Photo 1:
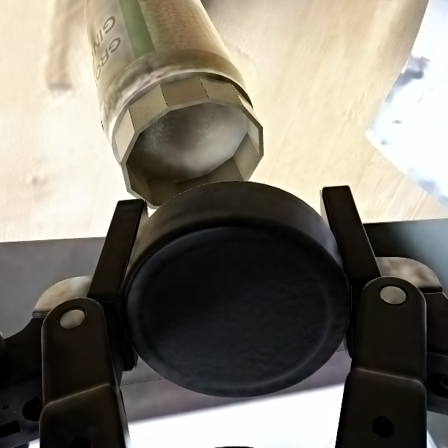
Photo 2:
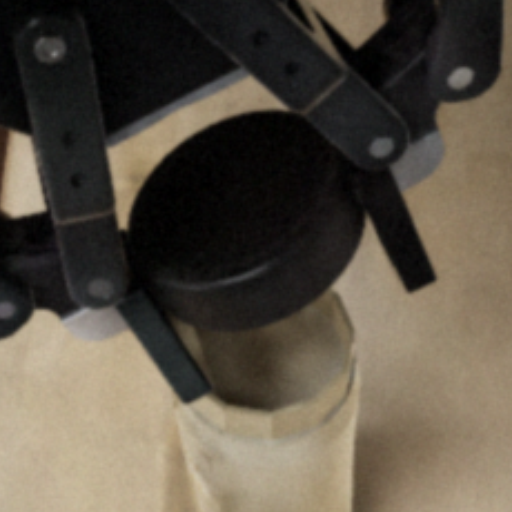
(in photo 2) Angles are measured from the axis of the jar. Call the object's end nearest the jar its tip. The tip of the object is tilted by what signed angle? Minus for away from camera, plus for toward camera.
+10°

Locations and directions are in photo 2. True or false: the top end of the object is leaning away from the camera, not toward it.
True

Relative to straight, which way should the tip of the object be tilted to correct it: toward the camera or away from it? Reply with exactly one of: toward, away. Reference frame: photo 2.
away

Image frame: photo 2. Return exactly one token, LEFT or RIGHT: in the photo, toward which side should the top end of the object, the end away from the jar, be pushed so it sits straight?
RIGHT

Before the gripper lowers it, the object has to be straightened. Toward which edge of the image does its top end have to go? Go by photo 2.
Right

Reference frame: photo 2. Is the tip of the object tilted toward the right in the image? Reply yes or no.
yes
